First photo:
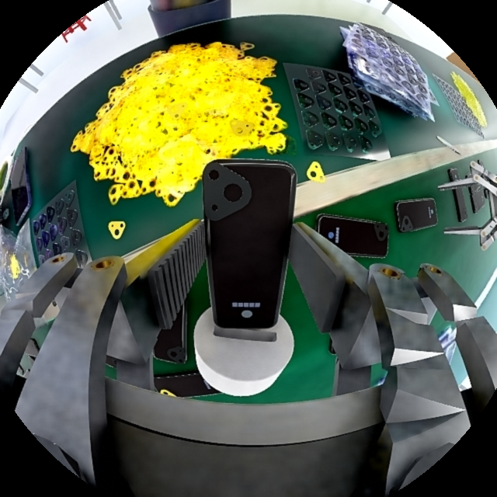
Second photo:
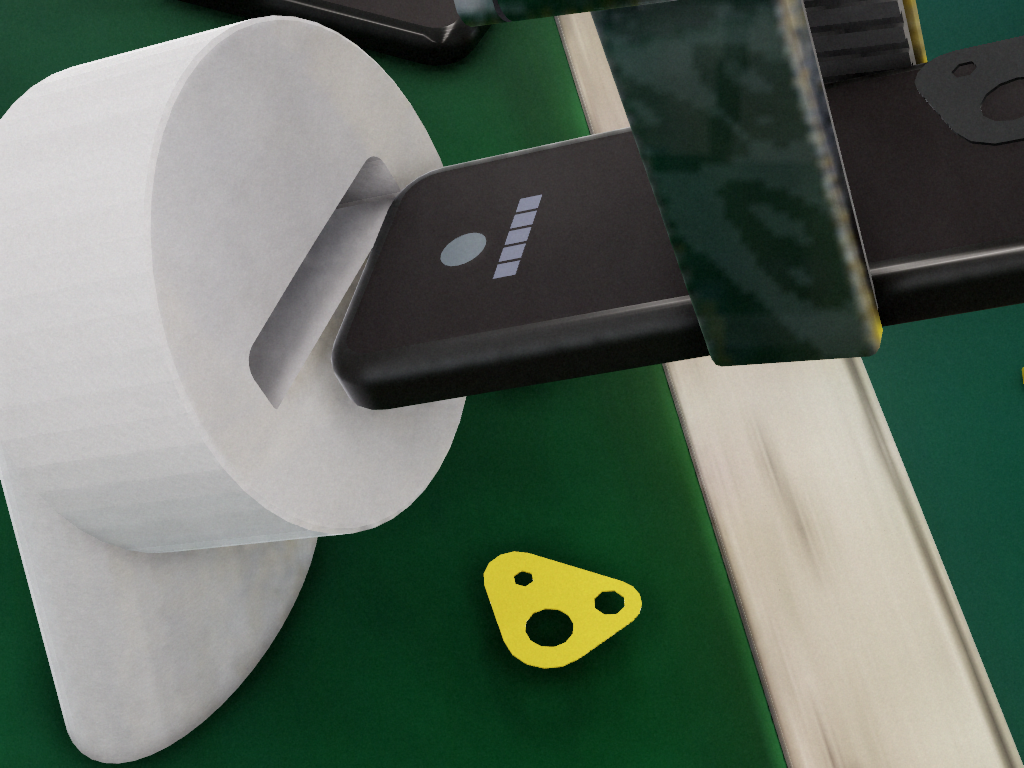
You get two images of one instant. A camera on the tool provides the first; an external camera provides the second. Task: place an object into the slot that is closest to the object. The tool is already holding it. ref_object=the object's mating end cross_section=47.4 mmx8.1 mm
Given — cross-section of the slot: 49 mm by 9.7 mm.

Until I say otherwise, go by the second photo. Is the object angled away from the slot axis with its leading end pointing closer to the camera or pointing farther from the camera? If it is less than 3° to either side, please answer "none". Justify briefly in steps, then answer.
If it were straight, the object would be seen about 53° from end-on
It's seen about 62° from end-on
Its tail end leans 62 - 53 = 9° farther from the camera, so its leading end points closer to the camera
Final answer: Closer

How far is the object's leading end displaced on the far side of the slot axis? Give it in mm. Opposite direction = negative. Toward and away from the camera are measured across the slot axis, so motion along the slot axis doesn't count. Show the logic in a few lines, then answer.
The second photo: leading end at [366, 290], slot at [326, 273]
The first photo: leading end at [245, 326], slot at [245, 334]
Let g be the gap along the axis, d the offset away from the second photo's camera, and s the offset downward in the second photo
s ≈ 3.6 mm
In the second photo it looks 5.3 mm out along the axis: 0.79 g + 0.61 d = 5.3
In the first photo it looks -1.3 mm across the axis (right is positive): -0.91 d + 0.42 s = -1.3
Solving: g = 4.3 mm, d = 3.1 mm
Final answer: 3.1

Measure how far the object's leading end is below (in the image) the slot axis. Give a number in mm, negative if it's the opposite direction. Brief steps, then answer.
Leading end at [366, 290], slot at [326, 273]
Gap along the axis ≈ 4.2 mm
Pushed straight in, it lands at [343, 294]
Its miss has a component of 24.2 px down in the image
Scale that way ≈ 6.78 px/mm
Offset = 24.2 / 6.78 = 3.6 mm
Final answer: 3.6

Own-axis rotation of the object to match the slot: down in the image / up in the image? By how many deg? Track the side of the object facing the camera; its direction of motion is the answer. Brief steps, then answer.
Across its leading end, its midline runs from [355, 272] to [377, 309]
Matched to the slot, that would run from [355, 271] to [377, 309]
So it's rolled about 2° down in the image
Final answer: Up, 2°

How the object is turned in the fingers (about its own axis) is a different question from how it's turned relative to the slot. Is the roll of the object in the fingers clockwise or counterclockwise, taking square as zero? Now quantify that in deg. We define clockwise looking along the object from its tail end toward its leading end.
Counterclockwise, 1°

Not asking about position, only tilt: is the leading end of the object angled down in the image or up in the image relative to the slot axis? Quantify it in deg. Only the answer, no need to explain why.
Down, 1°

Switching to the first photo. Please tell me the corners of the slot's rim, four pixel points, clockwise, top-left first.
[213, 325], [276, 332], [277, 342], [211, 335]

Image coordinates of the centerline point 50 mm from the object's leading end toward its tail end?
[246, 271]

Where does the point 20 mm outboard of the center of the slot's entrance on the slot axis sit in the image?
[249, 318]

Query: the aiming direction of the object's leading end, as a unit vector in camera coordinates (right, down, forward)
[-0.03, 0.89, 0.45]

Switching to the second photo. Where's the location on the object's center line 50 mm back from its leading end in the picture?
[679, 229]

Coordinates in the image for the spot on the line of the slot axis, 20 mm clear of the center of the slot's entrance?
[436, 253]

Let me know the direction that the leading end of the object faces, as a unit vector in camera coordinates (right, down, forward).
[-0.89, 0.15, 0.43]

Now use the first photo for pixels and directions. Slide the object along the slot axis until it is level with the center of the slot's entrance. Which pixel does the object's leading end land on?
[244, 329]
